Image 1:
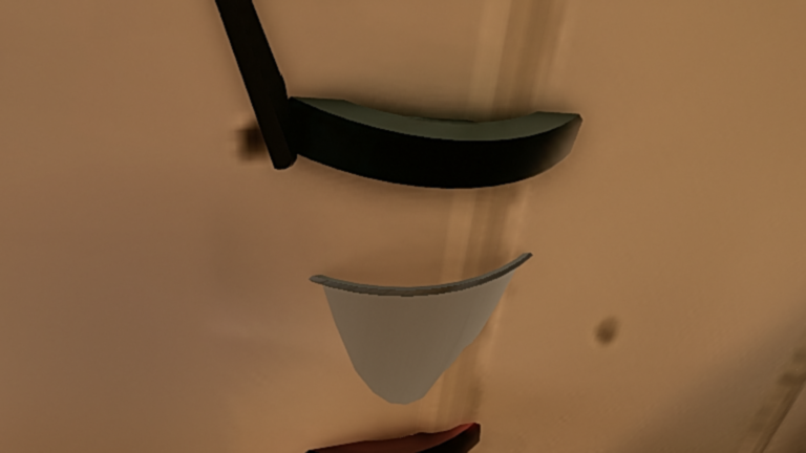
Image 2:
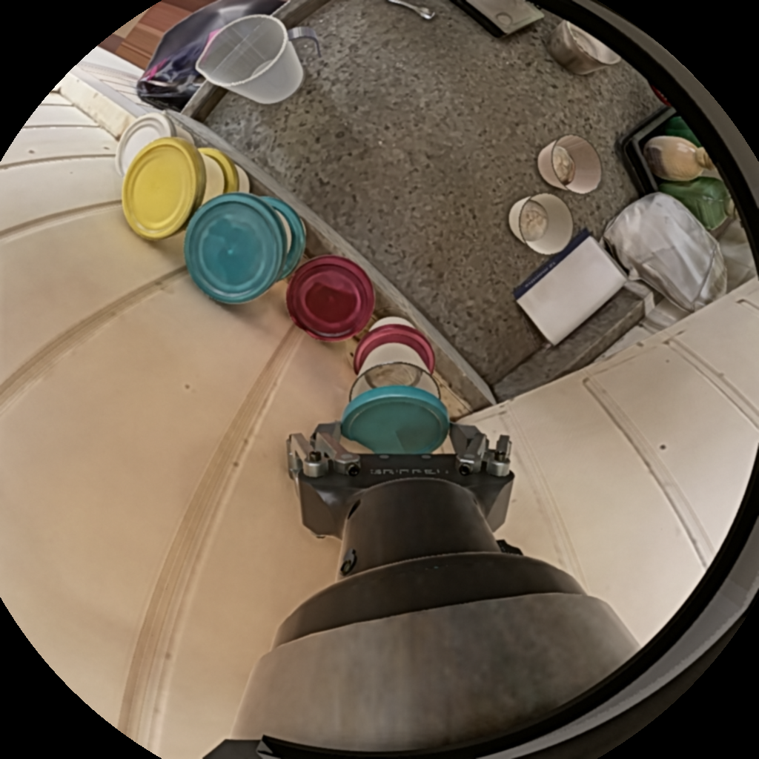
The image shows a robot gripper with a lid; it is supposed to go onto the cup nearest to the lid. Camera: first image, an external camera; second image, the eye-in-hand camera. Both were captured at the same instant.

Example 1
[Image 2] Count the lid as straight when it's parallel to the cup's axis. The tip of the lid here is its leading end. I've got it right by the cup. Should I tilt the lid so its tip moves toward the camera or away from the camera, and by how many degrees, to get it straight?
Tip away from the camera, 9°

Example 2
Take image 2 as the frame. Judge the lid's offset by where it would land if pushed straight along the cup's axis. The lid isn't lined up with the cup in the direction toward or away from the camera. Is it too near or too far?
Too near

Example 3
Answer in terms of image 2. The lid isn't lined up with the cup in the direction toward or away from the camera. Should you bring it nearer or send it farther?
Farther

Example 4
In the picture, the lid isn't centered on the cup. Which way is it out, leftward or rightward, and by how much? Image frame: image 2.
Leftward, 1 mm
